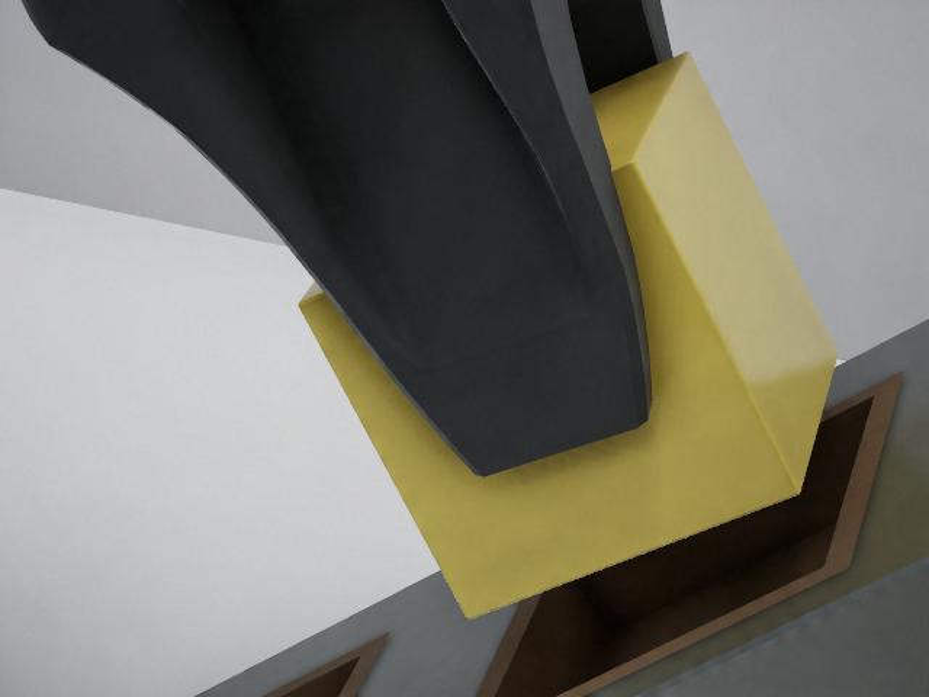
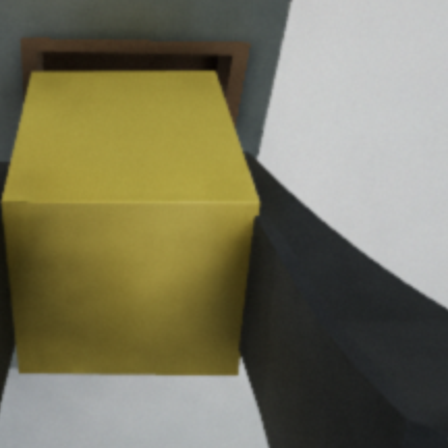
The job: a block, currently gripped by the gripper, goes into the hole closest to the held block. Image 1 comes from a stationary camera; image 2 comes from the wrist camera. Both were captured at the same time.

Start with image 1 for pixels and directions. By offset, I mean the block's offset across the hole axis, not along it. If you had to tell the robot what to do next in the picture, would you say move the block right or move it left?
I'd say move it left.
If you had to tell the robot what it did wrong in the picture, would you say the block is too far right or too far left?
I'd say it's too far right.
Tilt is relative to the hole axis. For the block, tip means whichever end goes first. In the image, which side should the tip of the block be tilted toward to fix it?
Right
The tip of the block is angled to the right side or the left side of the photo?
It is angled to the left side.
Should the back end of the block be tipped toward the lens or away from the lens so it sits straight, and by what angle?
Away from the lens, 2°
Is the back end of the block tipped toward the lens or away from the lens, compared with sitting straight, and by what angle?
Toward the lens, 2°
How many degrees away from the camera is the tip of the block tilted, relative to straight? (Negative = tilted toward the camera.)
2°
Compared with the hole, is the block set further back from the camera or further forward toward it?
Further back
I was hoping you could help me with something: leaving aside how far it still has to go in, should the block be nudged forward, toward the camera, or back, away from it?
forward
